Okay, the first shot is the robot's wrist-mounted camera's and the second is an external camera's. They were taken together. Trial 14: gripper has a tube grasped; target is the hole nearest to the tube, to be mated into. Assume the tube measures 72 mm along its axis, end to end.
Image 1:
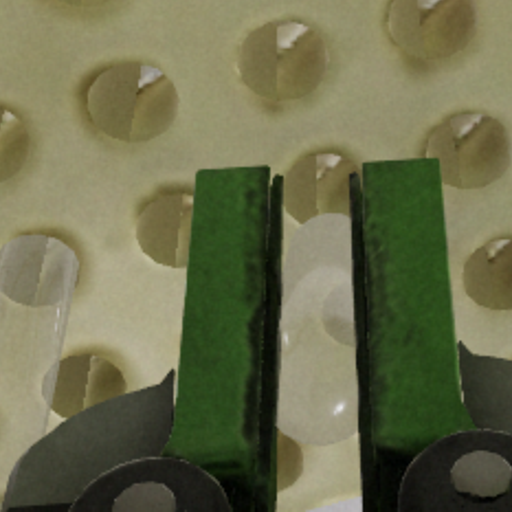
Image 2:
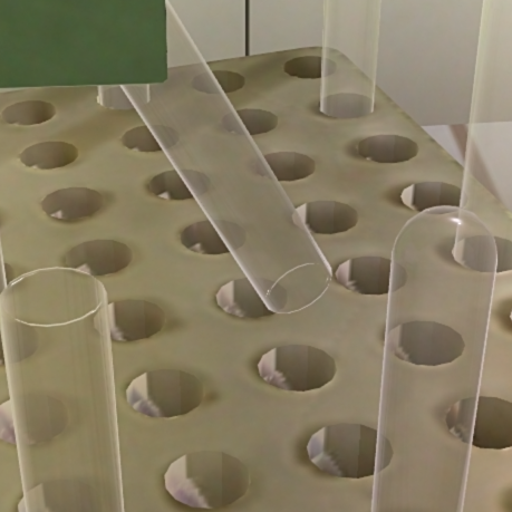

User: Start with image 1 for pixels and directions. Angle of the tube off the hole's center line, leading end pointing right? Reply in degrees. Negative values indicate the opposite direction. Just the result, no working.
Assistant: 1

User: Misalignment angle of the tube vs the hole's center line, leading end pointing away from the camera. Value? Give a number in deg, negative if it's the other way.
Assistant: 28

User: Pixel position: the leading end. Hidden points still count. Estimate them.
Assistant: [331, 257]

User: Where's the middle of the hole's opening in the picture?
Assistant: [324, 191]

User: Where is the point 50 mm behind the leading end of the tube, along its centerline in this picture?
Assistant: [324, 338]

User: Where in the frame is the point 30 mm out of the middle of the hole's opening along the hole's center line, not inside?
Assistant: [329, 335]

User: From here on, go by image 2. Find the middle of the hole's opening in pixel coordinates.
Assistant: [297, 367]

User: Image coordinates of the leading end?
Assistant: [299, 288]

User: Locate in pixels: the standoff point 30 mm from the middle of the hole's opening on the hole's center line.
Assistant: [302, 201]

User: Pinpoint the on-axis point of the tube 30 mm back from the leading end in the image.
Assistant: [202, 137]

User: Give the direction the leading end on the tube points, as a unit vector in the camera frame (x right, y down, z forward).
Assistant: [0.53, 0.66, 0.53]

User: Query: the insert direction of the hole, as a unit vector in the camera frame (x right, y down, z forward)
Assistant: [0.07, 0.79, 0.61]

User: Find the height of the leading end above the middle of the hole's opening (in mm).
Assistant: 14.6 mm

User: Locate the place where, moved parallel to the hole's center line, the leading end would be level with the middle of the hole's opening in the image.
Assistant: [296, 365]

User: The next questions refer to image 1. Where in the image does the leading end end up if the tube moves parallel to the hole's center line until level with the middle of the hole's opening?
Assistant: [328, 191]
